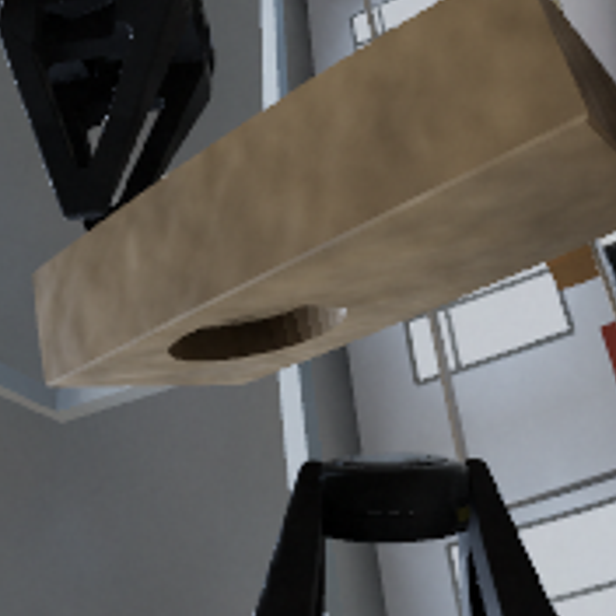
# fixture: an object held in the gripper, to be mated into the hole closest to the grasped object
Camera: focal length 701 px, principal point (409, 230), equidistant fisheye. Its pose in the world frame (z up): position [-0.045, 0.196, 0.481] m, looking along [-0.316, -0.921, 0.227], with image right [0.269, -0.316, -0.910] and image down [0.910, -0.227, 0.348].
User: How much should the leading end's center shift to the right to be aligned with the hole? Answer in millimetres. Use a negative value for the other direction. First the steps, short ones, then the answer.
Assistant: Leading end at (389, 456), hole at (258, 335)
Gap along the axis ≈ 28.5 mm
Pushed straight in, it lands at (348, 305)
Its miss has a component of 95.0 px to the right
Scale that way ≈ 5.32 px/mm
Offset = 95.0 / 5.32 = 17.9 mm
Answer: -17.9
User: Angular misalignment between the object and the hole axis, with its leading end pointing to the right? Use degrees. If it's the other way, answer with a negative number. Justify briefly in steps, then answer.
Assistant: Leading end at (389, 456)
10 mm back along its center line: (390, 511)
If it were straight, that would be at (405, 510)
The difference has a component of 13.5 px to the left
At about 5.7 px/mm, that's 13.5 / 5.7 = 2.4 mm
Its back end leans asin(2.4 / 10) = 14° that way, so its leading end points to the right
Answer: 14
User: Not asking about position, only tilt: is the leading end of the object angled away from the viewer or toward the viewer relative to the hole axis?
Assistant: Toward
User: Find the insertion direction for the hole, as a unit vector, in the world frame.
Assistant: [-1.00, 0.00, 0.00]
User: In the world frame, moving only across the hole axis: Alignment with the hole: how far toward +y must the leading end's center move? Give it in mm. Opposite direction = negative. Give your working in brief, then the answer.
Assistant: Move to the right ≈ -17.9 mm, along [0.00, -0.42, -0.91]
Move away from the viewer ≈ 7.0 mm, along [0.00, -0.91, 0.42]
y: -17.9 × -0.42 + 7.0 × -0.91 = 1.1 mm
Answer: 1.1
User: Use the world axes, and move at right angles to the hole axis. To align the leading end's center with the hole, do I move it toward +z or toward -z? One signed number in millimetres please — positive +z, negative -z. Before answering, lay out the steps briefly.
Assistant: Move to the right ≈ -17.9 mm, along [0.00, -0.42, -0.91]
Move away from the viewer ≈ 7.0 mm, along [0.00, -0.91, 0.42]
z: -17.9 × -0.91 + 7.0 × 0.42 = 19.2 mm
Answer: 19.2
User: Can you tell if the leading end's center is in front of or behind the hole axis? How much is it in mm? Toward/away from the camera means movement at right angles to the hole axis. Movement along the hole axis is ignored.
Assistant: Can't tell exactly from this view: somewhere between 13.0 mm in front and 1.0 mm in front. A closer look or another angle would help.
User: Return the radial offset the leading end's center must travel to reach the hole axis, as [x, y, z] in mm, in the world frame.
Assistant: [0.0, 1.0, 19.2]
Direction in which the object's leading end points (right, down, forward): [-0.02, -0.97, 0.22]
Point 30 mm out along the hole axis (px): (295, 489)
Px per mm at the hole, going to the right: 5.2
